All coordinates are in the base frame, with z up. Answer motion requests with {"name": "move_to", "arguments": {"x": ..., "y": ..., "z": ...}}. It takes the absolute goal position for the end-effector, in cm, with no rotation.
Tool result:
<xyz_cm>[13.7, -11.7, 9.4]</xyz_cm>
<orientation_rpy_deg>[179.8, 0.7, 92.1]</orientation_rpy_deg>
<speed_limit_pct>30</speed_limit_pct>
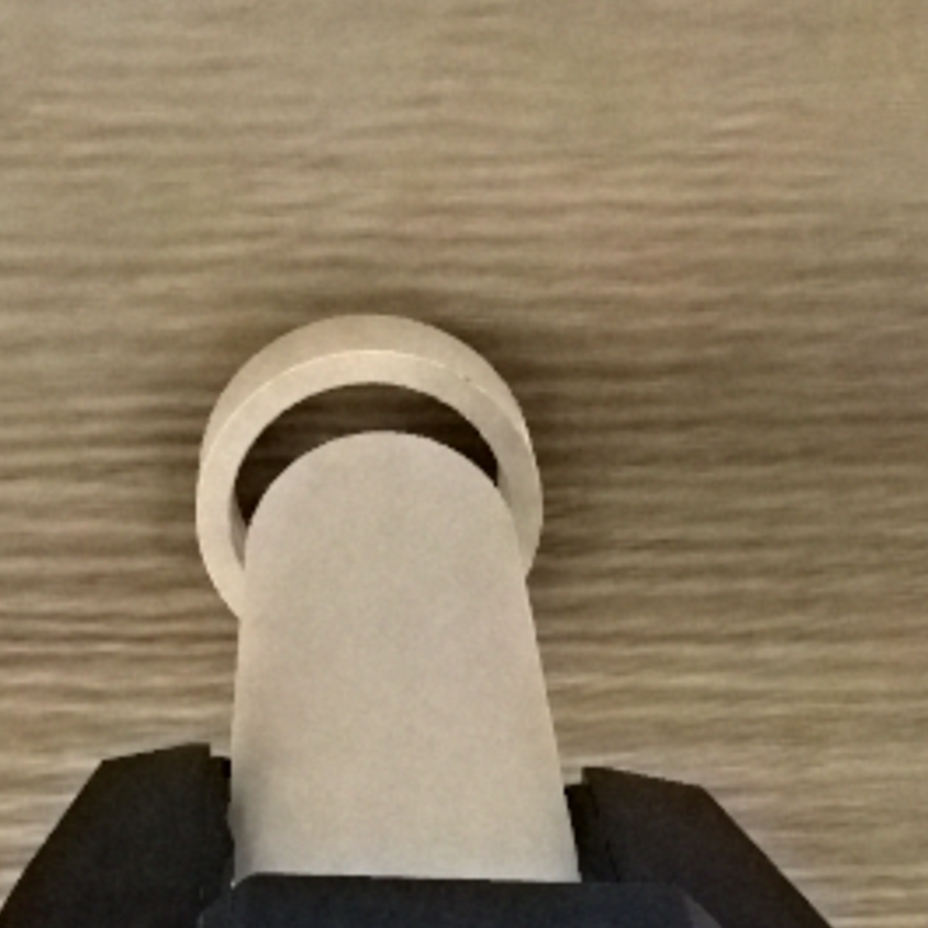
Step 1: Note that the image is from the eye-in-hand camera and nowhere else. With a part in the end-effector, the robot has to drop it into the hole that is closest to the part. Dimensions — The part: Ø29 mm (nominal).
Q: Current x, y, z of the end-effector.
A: [13.7, -11.7, 9.4]

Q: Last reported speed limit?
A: 30%

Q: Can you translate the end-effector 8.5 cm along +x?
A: {"name": "move_to", "arguments": {"x": 22.2, "y": -11.7, "z": 9.4}}
